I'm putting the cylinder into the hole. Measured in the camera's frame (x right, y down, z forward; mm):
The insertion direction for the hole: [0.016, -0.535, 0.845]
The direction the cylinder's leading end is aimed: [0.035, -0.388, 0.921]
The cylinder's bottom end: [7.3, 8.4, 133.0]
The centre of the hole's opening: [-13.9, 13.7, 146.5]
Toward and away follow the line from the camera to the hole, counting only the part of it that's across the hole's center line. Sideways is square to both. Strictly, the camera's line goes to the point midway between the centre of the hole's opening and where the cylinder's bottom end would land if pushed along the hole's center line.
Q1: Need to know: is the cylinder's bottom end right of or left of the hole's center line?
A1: Right
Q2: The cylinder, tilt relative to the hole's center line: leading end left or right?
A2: Right
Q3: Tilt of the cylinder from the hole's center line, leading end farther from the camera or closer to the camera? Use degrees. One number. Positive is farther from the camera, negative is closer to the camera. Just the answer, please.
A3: +9
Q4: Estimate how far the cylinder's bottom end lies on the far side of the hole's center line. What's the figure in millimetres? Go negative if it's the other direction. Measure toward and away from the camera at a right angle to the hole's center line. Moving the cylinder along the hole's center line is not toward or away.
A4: -13.0
